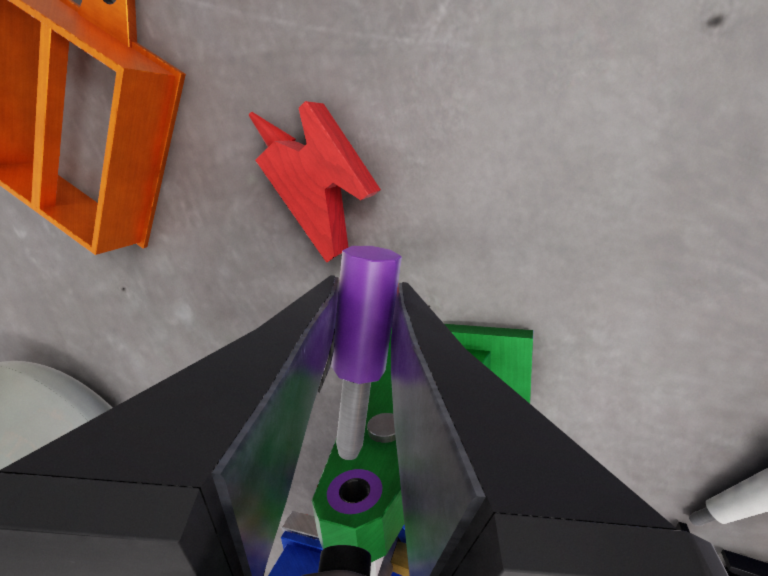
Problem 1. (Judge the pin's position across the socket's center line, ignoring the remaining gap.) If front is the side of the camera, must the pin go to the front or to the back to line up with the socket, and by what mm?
To the back, 3 mm.
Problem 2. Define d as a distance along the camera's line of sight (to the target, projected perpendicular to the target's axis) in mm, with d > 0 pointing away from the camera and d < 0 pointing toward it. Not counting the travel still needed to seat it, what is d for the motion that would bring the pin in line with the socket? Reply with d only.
3
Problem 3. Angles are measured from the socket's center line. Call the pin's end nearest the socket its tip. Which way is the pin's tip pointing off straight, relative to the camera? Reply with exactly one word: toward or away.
away
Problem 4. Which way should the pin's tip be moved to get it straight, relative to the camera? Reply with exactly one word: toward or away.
toward
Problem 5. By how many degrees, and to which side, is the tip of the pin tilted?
12° to the left
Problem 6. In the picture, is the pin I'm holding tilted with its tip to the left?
Yes
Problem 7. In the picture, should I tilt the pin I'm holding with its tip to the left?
No
